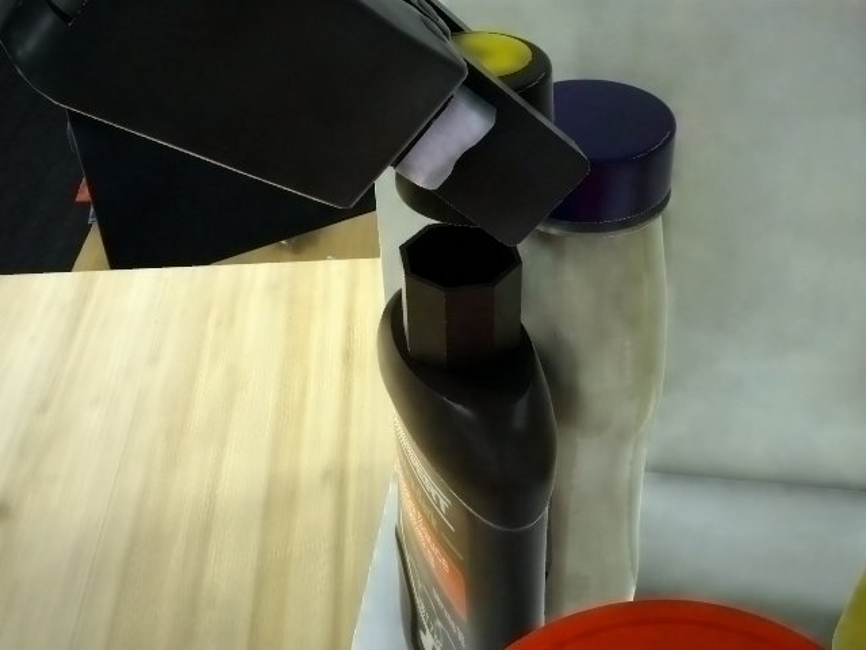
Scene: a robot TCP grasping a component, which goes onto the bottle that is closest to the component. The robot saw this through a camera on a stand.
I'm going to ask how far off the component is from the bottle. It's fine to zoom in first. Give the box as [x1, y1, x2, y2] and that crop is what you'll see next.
[370, 90, 630, 350]
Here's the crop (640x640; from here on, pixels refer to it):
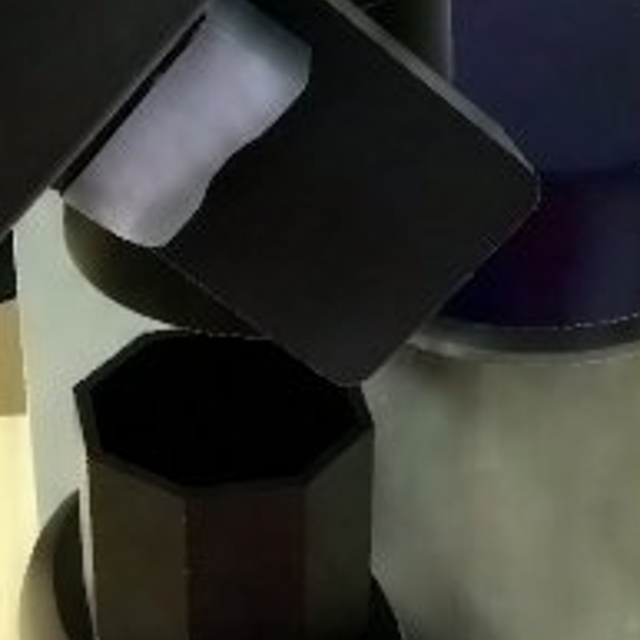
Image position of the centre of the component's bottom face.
[259, 229]
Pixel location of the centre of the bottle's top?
[221, 405]
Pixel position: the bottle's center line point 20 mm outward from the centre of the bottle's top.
[217, 203]
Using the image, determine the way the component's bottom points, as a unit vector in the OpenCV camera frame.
[0.02, 0.77, 0.63]
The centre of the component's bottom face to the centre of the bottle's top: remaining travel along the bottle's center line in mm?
16.6 mm
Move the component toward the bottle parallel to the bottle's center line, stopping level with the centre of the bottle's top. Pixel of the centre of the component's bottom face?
[260, 395]
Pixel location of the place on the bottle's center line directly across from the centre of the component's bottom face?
[217, 239]
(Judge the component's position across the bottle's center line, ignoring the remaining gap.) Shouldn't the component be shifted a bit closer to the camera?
Yes
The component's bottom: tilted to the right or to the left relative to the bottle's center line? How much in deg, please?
Left, 1°
